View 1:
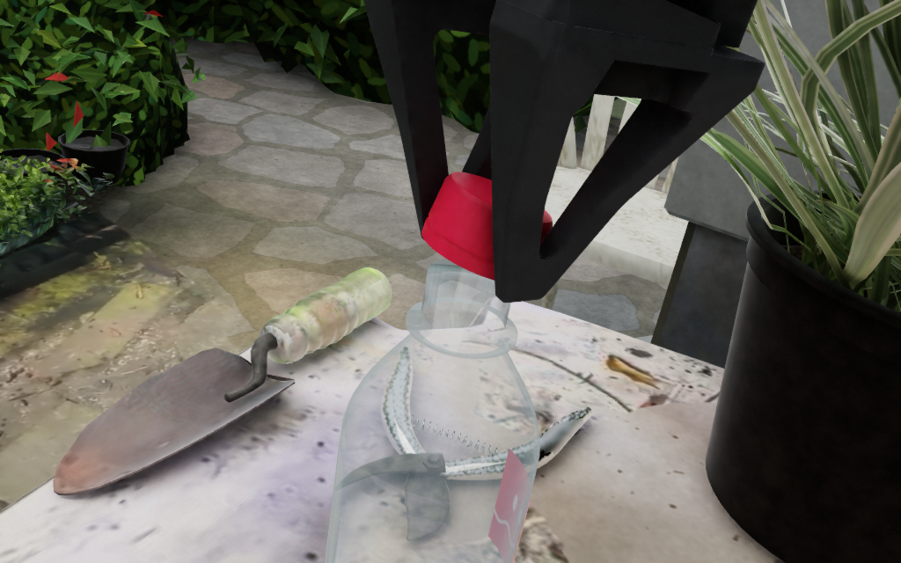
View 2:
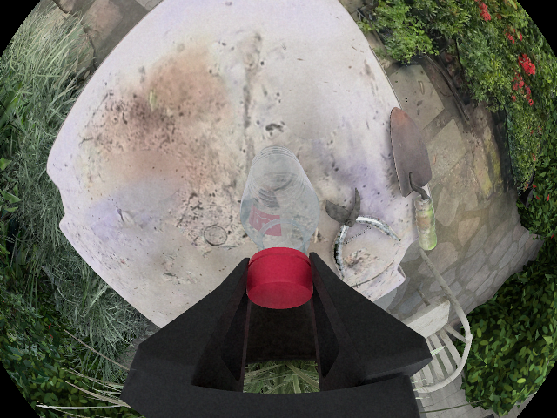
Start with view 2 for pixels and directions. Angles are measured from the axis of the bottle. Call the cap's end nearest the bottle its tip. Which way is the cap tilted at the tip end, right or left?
Right

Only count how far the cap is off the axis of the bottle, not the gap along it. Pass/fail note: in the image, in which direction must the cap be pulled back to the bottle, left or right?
Right

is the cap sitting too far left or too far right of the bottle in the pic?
too far left

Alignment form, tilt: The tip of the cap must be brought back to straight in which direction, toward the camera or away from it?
The tip must be brought back 15° away from the camera.

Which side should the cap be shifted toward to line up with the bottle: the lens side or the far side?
the far side

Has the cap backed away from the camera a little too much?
No

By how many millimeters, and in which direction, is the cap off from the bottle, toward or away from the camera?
2.9 mm toward the camera
